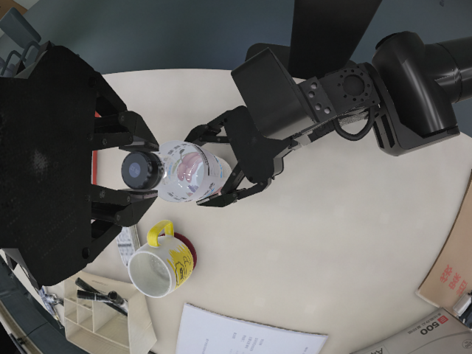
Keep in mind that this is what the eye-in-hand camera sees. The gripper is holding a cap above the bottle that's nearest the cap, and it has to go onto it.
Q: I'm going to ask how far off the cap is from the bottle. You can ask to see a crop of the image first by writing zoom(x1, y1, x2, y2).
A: zoom(90, 120, 190, 220)
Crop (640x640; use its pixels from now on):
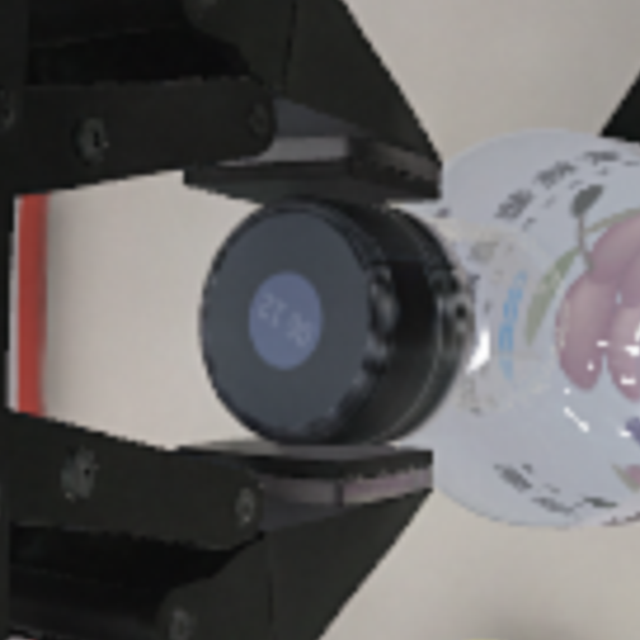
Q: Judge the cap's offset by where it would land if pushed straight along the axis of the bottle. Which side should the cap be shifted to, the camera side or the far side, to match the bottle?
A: The camera side, 4.4 mm.
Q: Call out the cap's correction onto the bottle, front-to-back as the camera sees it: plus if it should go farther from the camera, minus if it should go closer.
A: -4.4 mm
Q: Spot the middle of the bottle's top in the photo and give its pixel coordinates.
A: (412, 307)
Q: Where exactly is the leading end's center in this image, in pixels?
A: (374, 325)
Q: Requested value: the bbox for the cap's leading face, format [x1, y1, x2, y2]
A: [282, 206, 476, 445]
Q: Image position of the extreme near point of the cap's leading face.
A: (476, 338)
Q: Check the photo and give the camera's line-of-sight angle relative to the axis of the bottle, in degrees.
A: 32°
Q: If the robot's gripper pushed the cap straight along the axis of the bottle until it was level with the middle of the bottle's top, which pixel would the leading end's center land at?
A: (383, 326)
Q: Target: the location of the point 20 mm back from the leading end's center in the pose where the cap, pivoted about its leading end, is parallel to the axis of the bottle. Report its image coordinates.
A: (287, 315)
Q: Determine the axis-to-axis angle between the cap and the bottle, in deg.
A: 1°
